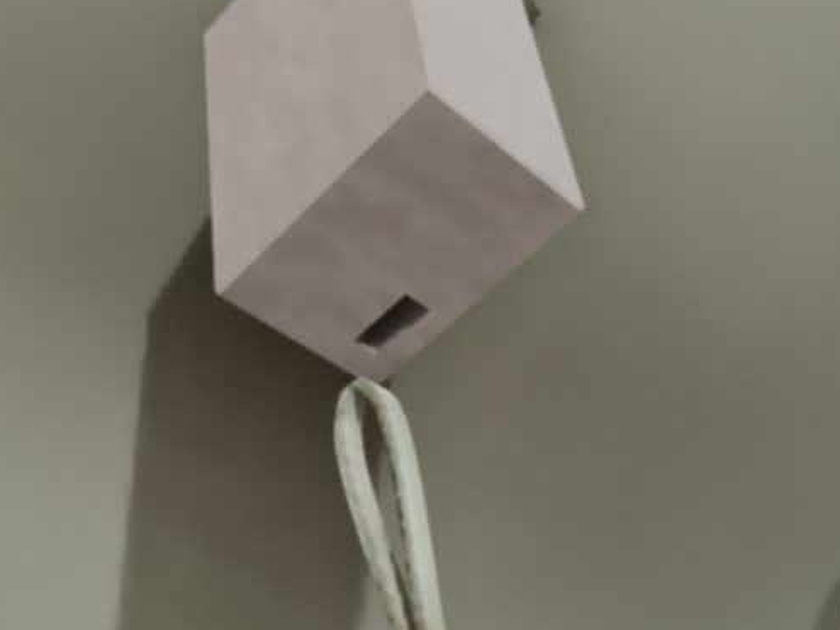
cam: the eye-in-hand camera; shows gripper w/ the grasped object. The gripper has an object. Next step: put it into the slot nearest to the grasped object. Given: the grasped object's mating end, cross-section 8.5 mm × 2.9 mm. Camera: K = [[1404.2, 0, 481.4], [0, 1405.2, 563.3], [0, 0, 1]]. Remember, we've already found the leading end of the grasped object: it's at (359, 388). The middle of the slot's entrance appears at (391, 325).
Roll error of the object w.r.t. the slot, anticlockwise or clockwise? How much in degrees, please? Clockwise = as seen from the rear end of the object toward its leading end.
clockwise, 1°
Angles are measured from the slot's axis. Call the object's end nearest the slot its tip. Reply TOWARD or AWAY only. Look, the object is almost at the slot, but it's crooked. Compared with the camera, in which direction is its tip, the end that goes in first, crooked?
TOWARD
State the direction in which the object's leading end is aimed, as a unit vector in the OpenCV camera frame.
[-0.23, -0.84, 0.49]
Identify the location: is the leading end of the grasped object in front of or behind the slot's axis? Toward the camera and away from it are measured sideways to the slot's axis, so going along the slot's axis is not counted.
in front
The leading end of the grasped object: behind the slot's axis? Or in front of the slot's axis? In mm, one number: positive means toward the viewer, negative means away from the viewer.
6.0
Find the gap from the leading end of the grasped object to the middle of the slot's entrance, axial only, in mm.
16.1 mm
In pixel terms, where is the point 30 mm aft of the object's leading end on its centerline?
(414, 615)
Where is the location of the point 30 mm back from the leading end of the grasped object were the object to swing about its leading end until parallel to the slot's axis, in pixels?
(386, 598)
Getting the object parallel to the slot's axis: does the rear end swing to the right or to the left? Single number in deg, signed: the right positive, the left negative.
-5
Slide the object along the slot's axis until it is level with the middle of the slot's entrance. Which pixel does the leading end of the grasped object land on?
(347, 293)
